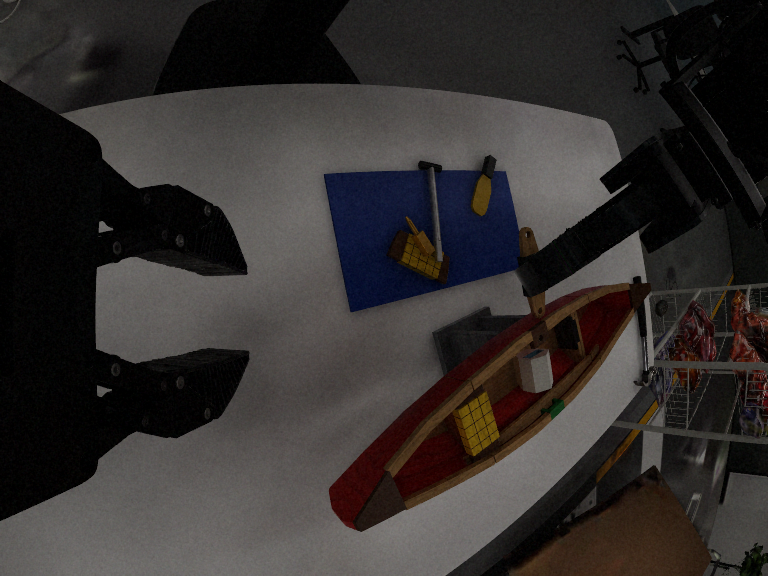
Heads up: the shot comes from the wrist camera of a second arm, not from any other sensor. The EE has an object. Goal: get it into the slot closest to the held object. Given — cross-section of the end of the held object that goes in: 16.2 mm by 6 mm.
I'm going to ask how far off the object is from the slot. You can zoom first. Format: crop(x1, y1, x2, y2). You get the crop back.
crop(490, 290, 590, 390)
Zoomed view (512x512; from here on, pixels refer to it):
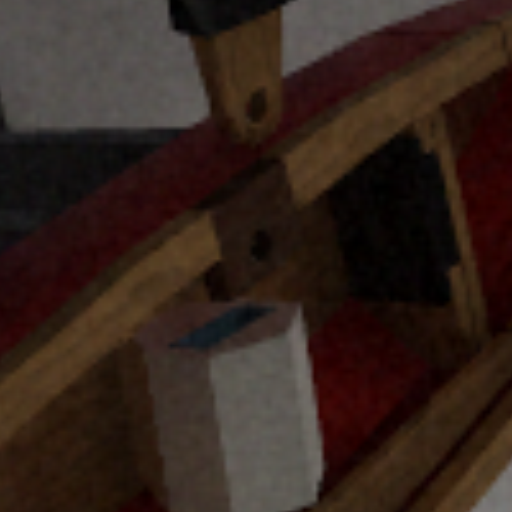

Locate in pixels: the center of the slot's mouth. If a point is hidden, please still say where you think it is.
(222, 326)

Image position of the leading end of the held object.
(252, 140)

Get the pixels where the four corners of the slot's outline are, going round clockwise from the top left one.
(175, 343), (237, 307), (268, 310), (208, 347)

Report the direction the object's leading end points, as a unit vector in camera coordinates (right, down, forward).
[0.25, 0.94, 0.22]

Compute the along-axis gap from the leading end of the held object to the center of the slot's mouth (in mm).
34.8 mm

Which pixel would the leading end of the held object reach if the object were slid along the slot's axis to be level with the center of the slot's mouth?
(283, 322)

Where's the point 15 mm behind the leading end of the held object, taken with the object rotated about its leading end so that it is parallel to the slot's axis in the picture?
(237, 59)

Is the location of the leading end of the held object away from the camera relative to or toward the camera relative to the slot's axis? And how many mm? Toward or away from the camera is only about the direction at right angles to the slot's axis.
Hard to tell from this view: probably between 9.0 mm toward and 3.0 mm away. A closer look or another angle would help.

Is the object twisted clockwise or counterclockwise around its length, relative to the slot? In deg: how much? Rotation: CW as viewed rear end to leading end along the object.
Clockwise, 8.6°

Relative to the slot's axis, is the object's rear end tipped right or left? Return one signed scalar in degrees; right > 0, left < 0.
2.6

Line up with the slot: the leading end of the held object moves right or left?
Left

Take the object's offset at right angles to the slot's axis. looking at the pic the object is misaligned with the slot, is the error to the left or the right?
to the right
